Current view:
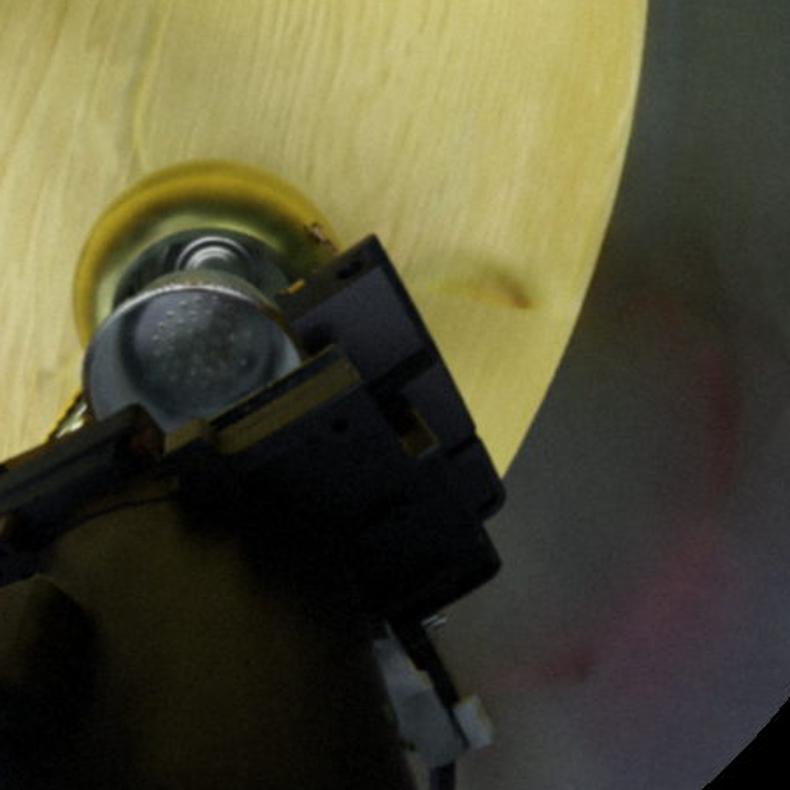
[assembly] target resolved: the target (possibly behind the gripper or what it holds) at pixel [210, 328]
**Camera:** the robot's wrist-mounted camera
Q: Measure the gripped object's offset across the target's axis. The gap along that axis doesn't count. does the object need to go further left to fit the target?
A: no
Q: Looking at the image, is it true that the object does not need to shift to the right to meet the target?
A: No
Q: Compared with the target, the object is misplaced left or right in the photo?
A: Left
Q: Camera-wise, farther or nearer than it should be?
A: Farther
